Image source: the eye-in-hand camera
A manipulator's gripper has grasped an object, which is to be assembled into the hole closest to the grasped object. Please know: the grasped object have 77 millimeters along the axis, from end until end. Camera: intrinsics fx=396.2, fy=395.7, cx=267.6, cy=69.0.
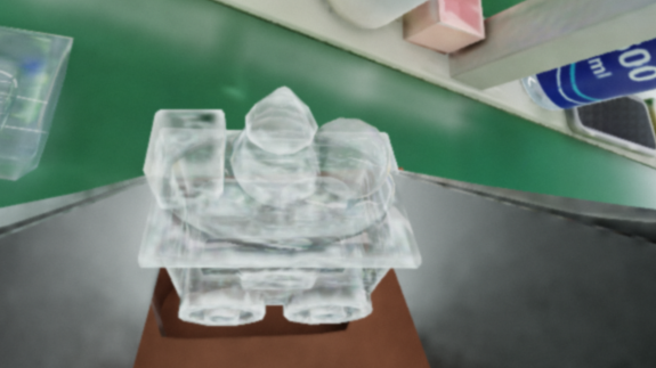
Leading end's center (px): (272, 262)
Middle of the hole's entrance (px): (254, 270)
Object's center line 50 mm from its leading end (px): (273, 178)
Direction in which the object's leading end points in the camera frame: [0.01, 0.70, 0.71]
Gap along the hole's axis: 3.8 mm
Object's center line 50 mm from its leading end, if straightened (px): (261, 145)
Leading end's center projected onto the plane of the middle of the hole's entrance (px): (273, 268)
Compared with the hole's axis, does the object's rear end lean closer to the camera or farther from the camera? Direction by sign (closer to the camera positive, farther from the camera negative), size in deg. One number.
+10
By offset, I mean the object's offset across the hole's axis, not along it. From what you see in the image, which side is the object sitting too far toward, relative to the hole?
The right
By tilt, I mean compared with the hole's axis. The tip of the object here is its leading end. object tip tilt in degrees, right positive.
-2
